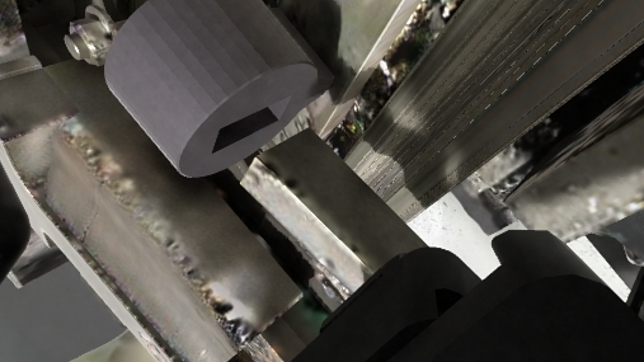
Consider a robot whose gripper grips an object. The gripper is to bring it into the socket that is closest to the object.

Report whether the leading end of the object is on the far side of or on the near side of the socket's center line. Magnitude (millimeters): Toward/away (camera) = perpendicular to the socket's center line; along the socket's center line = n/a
6 mm to the near side
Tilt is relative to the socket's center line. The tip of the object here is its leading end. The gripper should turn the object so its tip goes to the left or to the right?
So the tip goes to the right.
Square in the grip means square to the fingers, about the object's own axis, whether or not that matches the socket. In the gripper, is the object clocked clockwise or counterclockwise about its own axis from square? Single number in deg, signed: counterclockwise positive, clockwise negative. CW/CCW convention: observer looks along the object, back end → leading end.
25
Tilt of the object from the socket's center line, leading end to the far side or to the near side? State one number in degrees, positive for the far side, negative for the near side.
0
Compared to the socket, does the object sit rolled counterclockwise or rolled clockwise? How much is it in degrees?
13° clockwise
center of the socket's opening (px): (252, 124)
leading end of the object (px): (275, 153)
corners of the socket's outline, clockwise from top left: (219, 128), (292, 94), (279, 120), (211, 154)
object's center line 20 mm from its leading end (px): (316, 193)
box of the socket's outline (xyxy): [211, 94, 292, 154]
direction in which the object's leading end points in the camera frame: [-0.71, -0.70, -0.04]
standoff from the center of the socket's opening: 15 mm
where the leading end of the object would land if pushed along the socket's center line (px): (248, 120)
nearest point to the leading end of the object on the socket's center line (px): (279, 156)
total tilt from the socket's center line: 6°
